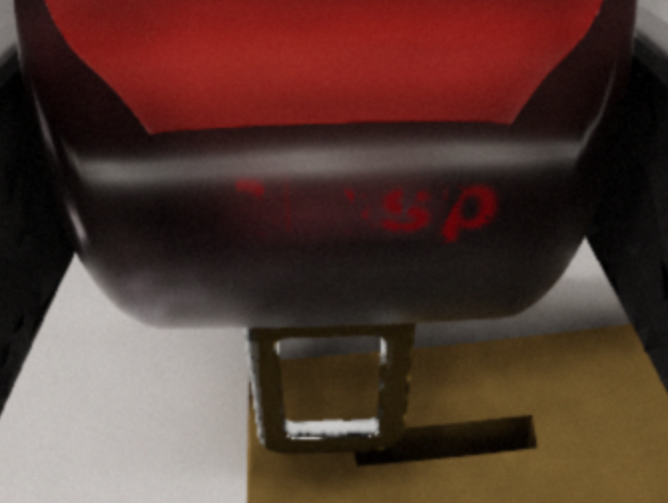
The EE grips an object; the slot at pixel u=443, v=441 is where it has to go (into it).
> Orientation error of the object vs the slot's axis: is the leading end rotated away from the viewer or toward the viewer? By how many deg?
2 degrees toward

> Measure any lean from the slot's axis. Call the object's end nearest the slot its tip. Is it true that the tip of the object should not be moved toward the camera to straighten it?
Yes

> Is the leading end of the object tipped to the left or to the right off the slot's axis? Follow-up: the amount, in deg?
6 degrees left

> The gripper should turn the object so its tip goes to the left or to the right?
So the tip goes to the right.
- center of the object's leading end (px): (331, 445)
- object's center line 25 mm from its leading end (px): (330, 345)
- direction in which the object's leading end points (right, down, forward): [-0.01, 0.75, 0.66]
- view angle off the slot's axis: 27 degrees
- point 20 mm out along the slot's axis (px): (441, 370)
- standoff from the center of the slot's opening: 0.0015 m
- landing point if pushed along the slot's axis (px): (332, 450)
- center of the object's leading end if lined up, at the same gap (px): (443, 436)
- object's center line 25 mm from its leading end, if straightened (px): (310, 353)
